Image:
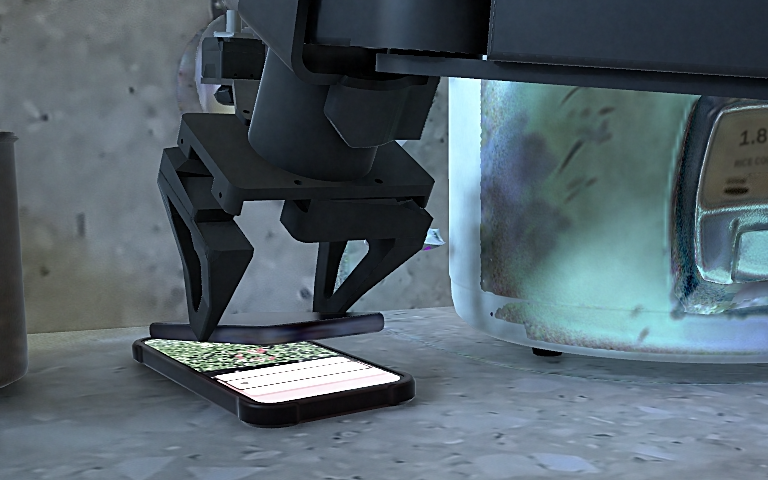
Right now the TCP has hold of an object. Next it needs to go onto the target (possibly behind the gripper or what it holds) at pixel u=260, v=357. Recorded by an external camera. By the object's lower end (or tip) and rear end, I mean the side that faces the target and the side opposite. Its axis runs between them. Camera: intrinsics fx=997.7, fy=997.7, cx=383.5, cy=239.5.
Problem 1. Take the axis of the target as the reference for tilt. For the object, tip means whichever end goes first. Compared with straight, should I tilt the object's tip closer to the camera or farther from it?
Farther from the camera.

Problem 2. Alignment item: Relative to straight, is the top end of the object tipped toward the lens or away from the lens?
The top end is tipped 7° away from the lens.

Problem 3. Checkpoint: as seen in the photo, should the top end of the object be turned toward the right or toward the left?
right

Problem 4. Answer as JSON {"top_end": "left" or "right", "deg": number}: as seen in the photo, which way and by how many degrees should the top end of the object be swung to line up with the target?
{"top_end": "right", "deg": 3}

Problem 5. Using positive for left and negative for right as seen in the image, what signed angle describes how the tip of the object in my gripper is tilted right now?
-3°
